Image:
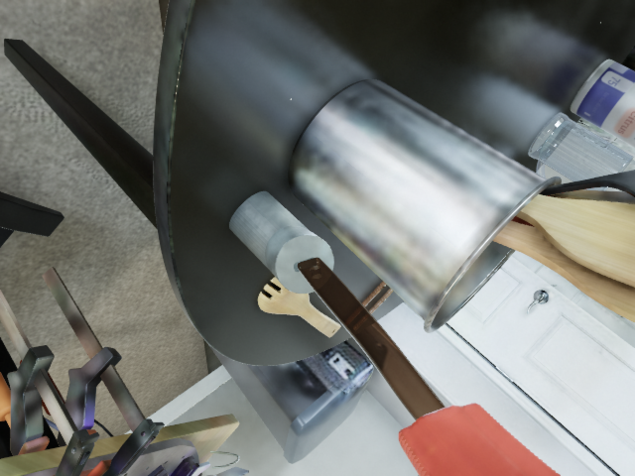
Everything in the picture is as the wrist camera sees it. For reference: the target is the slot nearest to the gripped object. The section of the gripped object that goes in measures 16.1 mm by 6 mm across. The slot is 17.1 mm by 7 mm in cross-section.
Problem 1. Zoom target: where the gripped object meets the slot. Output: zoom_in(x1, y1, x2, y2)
zoom_in(260, 220, 360, 320)
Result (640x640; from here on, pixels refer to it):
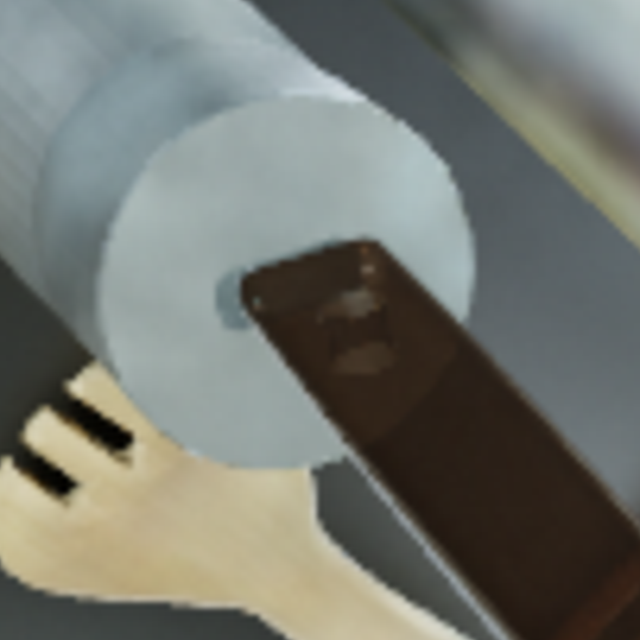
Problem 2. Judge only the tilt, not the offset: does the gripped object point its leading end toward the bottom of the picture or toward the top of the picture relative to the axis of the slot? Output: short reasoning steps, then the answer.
Leading end at (307, 273)
50 mm back along its center line: (453, 441)
If it were straight, that would be at (475, 417)
The difference has a component of 21.9 px toward the bottom of the picture
At about 10.88 px/mm, that's 21.9 / 10.88 = 2.0 mm
Its tail end leans asin(2.0 / 50) = 2° that way, so its leading end points toward the top of the picture
Answer: Up
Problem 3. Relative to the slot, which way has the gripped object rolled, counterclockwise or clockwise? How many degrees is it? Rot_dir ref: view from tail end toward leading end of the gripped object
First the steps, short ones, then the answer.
Across its leading end, its midline runs from (237, 294) to (377, 252)
Matched to the slot, that would run from (237, 293) to (377, 252)
So it's rolled about 0°
Answer: 0 deg
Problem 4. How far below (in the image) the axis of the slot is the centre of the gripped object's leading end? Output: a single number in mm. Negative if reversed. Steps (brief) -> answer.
Leading end at (307, 273), slot at (290, 284)
Gap along the axis ≈ 11.6 mm
Pushed straight in, it lands at (275, 245)
Its miss has a component of 40.1 px toward the top of the picture
Scale that way ≈ 9.01 px/mm
Offset = 40.1 / 9.01 = 4.5 mm
Answer: -4.5
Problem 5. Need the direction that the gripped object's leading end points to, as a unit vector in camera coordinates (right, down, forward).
[-0.27, -0.25, 0.93]
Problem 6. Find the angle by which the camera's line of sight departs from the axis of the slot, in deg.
23 deg
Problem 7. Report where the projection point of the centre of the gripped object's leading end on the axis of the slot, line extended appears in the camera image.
(322, 313)
